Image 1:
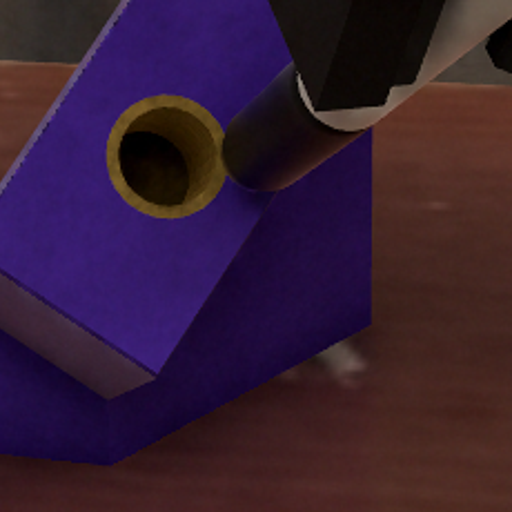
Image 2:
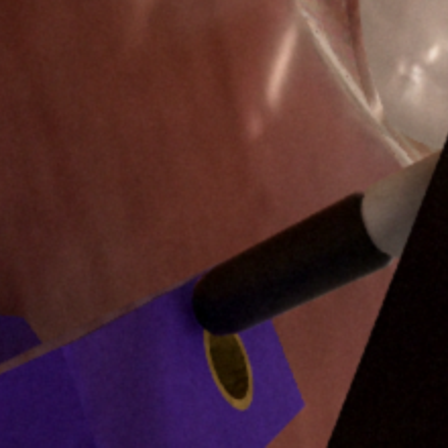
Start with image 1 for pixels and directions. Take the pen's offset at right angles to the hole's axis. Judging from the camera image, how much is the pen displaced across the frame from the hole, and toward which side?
8.8 mm toward the right
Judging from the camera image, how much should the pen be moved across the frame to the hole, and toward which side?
8.8 mm toward the left
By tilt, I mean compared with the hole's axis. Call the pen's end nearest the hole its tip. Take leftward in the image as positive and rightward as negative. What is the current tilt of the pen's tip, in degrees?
7°
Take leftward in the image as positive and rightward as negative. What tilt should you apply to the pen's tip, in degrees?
-7°
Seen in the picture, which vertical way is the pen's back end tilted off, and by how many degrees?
Up, 7°
